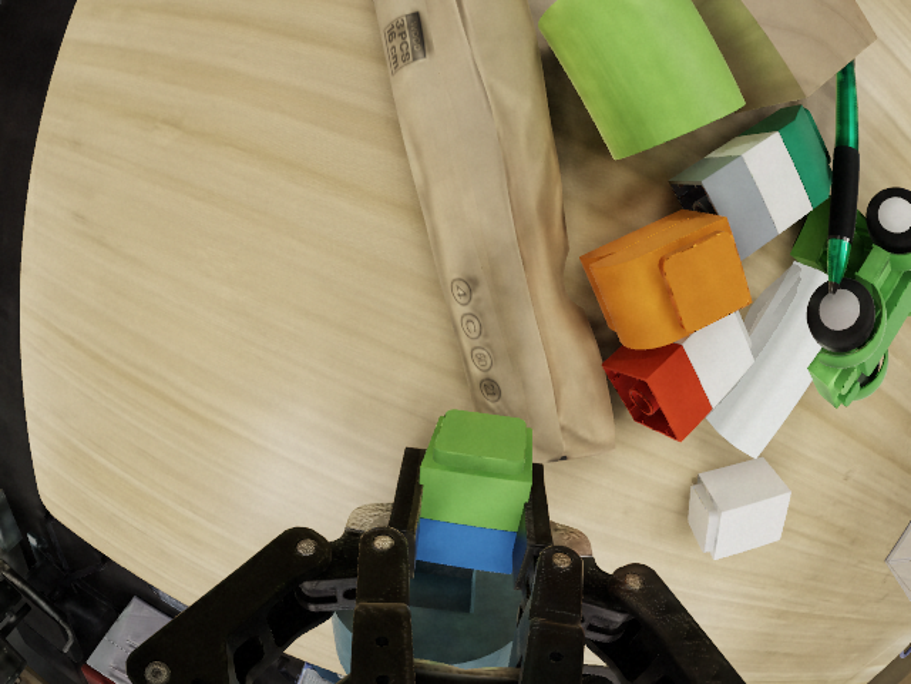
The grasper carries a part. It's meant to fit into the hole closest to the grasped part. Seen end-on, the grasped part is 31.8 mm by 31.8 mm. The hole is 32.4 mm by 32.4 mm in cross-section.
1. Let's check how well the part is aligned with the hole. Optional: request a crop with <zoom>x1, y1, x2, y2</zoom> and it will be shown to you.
<zoom>290, 340, 620, 670</zoom>
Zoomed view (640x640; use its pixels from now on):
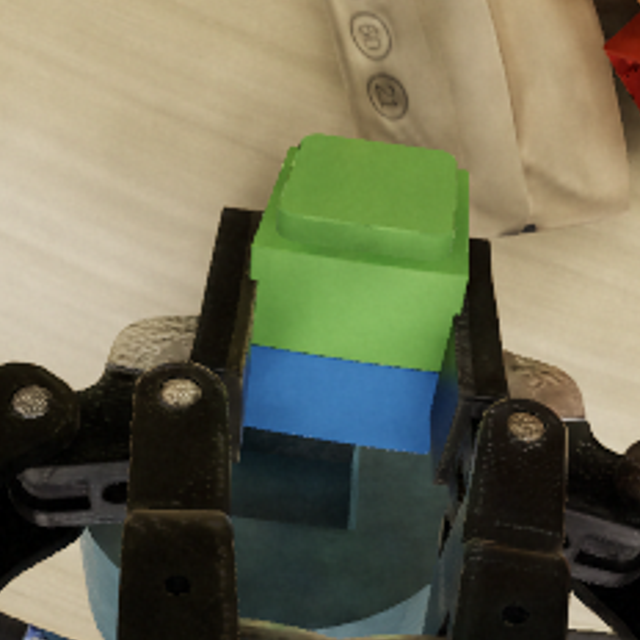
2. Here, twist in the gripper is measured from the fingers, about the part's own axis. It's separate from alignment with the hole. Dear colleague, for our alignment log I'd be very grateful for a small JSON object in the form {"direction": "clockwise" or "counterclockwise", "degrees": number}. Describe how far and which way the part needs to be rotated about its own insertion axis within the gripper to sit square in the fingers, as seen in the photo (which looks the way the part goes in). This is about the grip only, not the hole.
{"direction": "counterclockwise", "degrees": 5}
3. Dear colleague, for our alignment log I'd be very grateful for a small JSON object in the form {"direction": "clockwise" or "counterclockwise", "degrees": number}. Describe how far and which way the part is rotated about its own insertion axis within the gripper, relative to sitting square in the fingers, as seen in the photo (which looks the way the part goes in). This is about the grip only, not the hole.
{"direction": "clockwise", "degrees": 5}
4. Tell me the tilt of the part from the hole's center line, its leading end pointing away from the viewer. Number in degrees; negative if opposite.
0
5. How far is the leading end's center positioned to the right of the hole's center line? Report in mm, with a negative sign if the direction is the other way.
11.2
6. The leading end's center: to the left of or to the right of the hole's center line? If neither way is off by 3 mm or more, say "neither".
Right
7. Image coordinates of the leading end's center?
(346, 380)
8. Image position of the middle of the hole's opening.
(276, 458)
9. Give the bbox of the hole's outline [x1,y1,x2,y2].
[179, 392, 361, 530]
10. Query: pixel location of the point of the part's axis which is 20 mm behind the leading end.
(358, 295)
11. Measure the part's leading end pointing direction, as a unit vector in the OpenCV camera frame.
[-0.08, 0.94, 0.33]
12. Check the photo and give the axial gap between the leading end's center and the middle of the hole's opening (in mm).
23.2
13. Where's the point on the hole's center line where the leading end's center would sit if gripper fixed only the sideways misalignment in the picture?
(284, 375)
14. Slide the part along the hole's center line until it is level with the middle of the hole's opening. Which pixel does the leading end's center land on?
(333, 462)
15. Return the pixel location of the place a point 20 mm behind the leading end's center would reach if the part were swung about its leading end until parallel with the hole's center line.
(359, 295)
